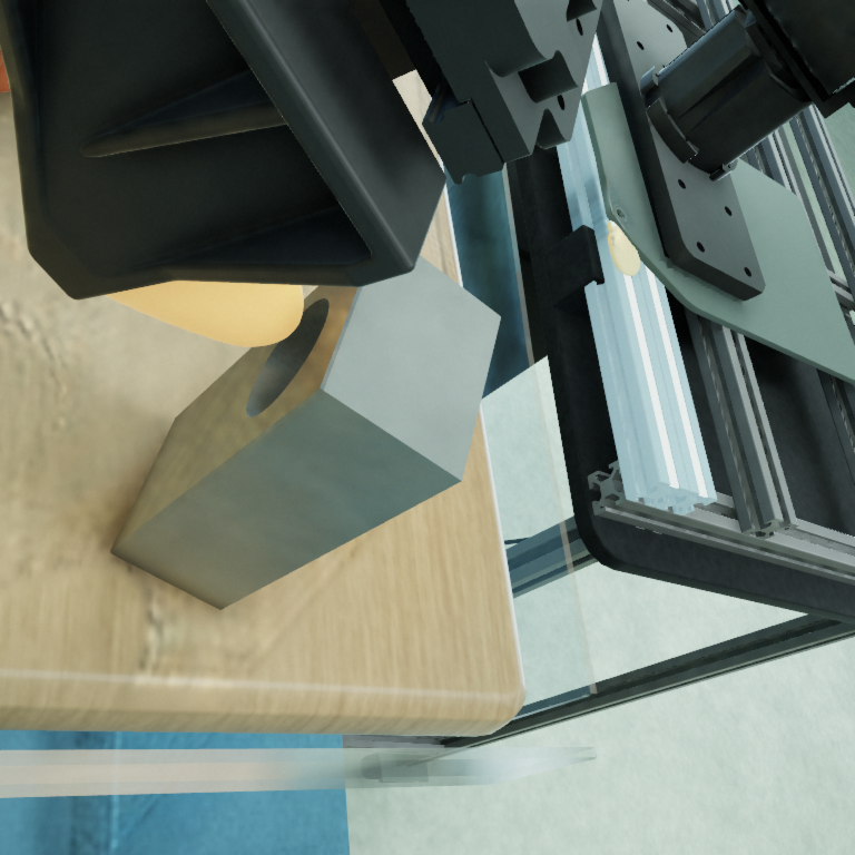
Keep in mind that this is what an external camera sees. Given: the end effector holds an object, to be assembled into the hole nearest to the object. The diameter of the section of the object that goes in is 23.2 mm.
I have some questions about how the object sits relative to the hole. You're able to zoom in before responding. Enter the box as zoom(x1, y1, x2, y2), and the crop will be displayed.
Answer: zoom(160, 160, 460, 460)
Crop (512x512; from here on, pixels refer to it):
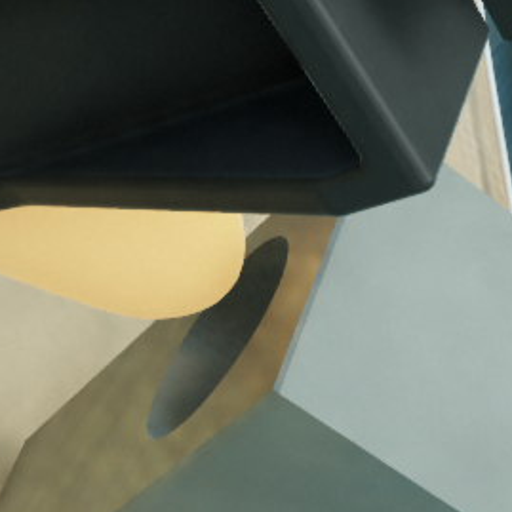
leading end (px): (229, 287)
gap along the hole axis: 2.2 mm
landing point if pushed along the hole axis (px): (244, 298)
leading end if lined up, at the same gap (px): (200, 326)
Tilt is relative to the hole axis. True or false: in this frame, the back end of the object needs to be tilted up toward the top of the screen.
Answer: False
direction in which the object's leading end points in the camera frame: [0.73, 0.56, 0.39]
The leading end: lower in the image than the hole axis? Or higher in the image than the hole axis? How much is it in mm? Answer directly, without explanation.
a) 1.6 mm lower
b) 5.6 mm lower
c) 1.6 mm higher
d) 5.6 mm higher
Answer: d
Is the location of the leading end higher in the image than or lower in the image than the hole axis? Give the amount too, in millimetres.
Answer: 5.6 mm higher
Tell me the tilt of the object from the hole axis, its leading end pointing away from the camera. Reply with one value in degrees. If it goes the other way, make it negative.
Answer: 0
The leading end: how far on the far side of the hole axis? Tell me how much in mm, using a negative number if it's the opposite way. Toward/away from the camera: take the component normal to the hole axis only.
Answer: -1.1
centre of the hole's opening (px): (216, 336)
